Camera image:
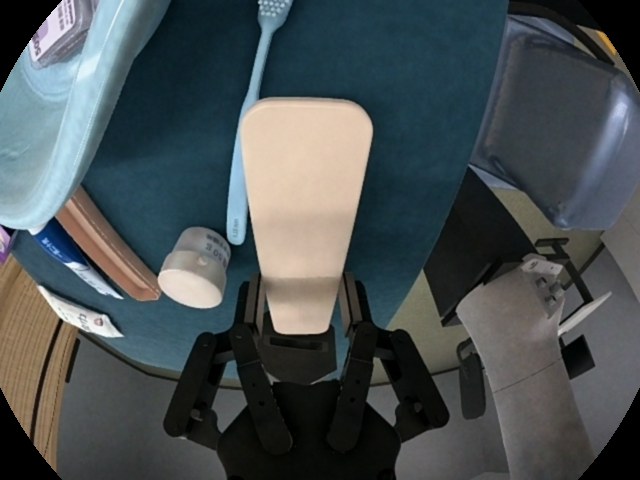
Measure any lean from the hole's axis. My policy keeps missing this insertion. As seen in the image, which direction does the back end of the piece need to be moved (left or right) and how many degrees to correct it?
Right, 15 degrees

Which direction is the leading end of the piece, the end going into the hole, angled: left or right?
right

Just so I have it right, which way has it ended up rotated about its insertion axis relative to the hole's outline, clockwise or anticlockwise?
Anticlockwise

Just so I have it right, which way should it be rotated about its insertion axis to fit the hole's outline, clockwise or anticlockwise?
Clockwise

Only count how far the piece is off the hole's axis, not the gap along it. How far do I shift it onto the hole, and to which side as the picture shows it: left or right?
2 mm to the left

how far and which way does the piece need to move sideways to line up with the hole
2 mm left

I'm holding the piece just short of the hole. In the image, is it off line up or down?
up

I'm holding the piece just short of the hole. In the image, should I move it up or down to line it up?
down
